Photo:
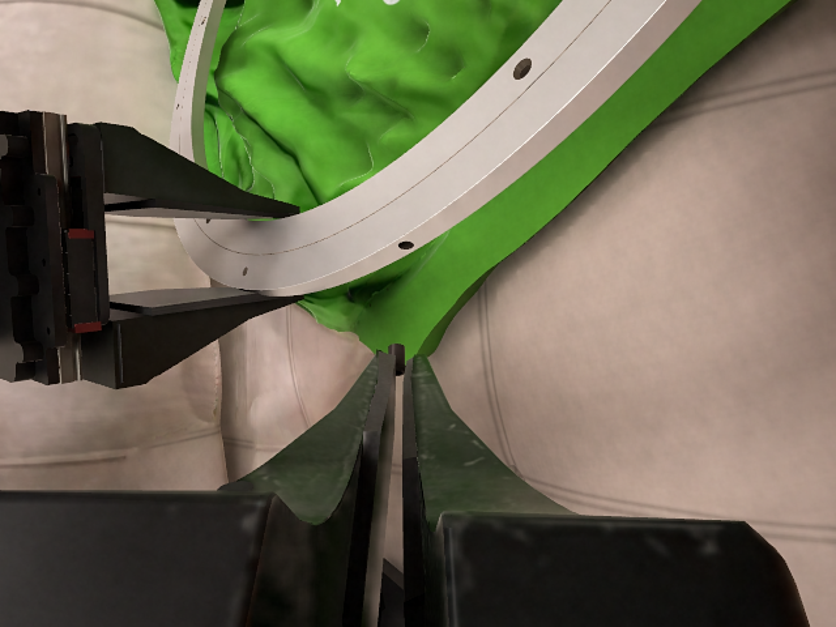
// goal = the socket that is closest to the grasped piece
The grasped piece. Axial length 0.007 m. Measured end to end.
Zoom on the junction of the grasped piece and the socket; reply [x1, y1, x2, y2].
[270, 140, 540, 410]
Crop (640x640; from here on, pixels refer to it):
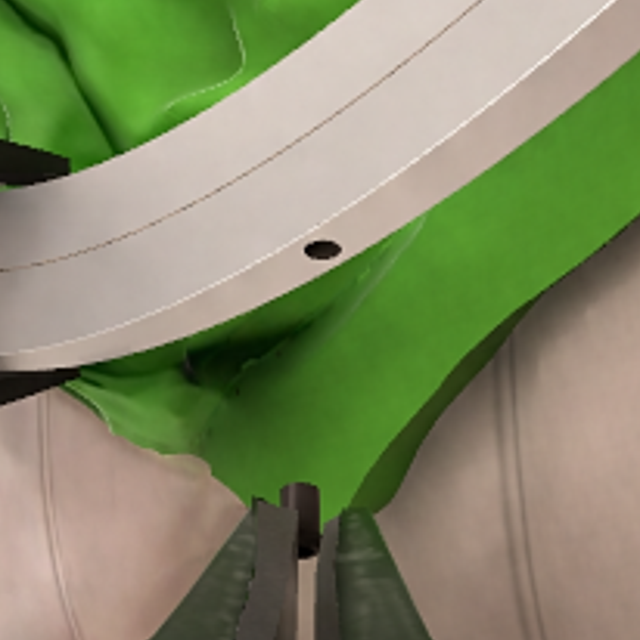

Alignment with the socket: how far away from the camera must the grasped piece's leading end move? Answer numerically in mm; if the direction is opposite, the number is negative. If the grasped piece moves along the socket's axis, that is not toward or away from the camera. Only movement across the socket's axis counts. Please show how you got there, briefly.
Leading end at [299, 491], socket at [322, 249]
Gap along the axis ≈ 32.8 mm
Pushed straight in, it lands at [294, 230]
Its miss has a component of 20.6 px closer to the camera
Scale that way ≈ 4.57 px/mm
Offset = 20.6 / 4.57 = 4.5 mm
So: 4.5

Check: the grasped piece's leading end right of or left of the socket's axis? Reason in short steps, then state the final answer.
Leading end at [299, 491], socket at [322, 249]
Gap along the axis ≈ 32.8 mm
Pushed straight in, it lands at [294, 230]
Its miss has a component of 27.7 px left
Scale that way ≈ 8.55 px/mm
Offset = 27.7 / 8.55 = 3.2 mm
So: Left
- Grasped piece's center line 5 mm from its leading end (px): [300, 534]
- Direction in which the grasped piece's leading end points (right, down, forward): [-0.03, -0.87, 0.49]
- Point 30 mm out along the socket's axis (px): [329, 482]
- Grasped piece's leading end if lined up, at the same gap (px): [330, 506]
